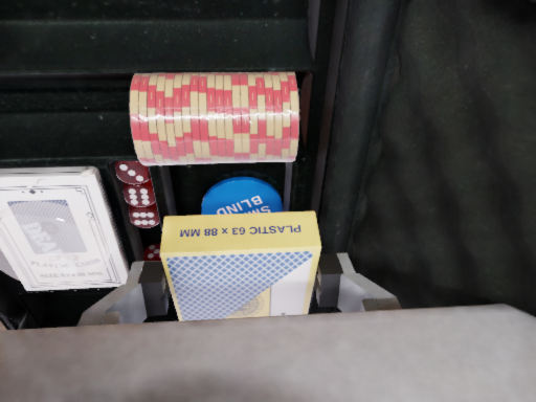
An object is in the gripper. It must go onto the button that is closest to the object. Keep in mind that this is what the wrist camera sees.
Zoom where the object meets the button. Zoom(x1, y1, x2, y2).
zoom(130, 140, 360, 370)
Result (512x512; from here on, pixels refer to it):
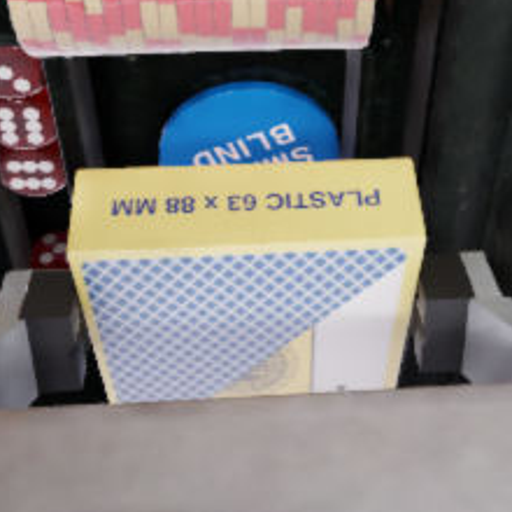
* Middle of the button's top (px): (250, 160)
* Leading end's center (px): (251, 290)
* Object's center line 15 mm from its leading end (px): (253, 348)
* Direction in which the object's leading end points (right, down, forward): [-0.07, -0.74, 0.67]
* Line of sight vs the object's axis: 57°
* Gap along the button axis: 0.047 m
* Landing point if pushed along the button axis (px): (245, 148)
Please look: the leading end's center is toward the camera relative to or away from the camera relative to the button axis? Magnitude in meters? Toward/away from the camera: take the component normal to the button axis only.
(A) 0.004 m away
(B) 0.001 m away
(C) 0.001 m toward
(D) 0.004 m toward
D
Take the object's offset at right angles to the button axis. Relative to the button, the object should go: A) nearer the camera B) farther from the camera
B
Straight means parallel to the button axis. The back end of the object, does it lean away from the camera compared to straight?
Yes
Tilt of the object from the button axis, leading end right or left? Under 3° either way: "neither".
neither
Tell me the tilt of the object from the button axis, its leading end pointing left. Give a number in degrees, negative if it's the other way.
0
